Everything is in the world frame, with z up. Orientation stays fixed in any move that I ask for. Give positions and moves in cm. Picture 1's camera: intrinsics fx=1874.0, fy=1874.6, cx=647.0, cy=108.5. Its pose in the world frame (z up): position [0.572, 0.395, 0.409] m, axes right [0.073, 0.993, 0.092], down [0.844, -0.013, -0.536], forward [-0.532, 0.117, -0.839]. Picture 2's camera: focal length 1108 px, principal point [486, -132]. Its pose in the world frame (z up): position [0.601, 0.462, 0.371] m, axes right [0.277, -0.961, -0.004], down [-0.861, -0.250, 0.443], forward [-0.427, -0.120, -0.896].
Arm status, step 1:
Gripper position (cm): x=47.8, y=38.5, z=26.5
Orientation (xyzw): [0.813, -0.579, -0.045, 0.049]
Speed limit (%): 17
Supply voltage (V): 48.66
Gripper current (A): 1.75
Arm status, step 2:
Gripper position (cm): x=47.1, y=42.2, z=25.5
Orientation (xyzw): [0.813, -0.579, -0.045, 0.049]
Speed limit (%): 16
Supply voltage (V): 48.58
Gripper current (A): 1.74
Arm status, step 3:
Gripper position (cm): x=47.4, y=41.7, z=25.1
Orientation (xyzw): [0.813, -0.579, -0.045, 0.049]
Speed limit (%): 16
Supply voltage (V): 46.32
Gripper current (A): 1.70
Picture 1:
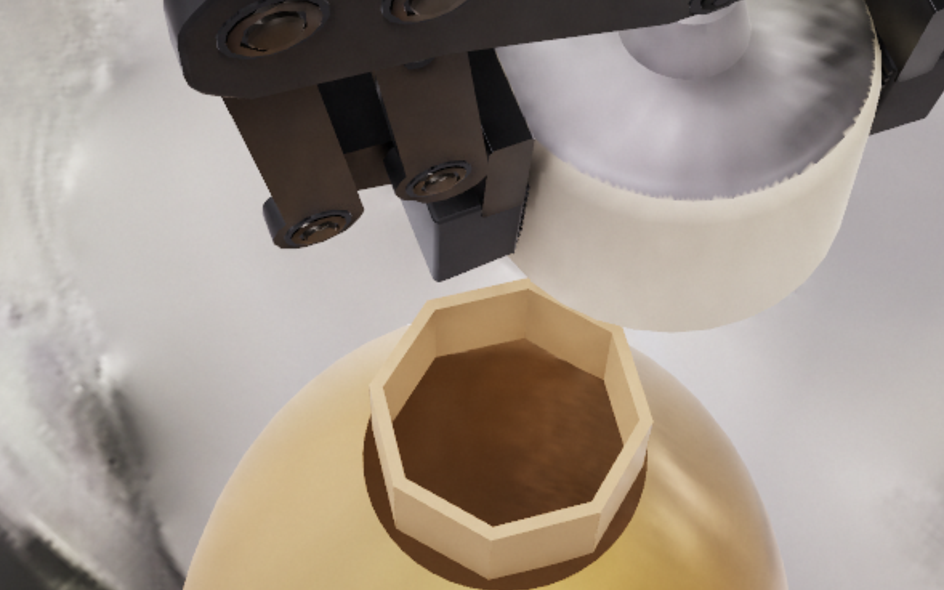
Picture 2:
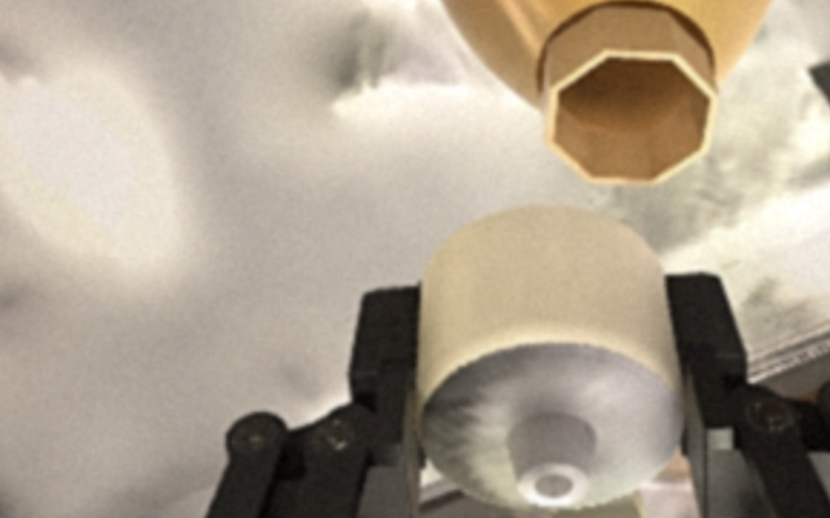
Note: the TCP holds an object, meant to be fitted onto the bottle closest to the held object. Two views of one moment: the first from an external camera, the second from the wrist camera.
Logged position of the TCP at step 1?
x=47.8, y=38.5, z=26.5
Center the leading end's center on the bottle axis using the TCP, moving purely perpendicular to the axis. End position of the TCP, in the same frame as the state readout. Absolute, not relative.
x=48.4, y=40.3, z=25.1
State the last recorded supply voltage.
46.32 V
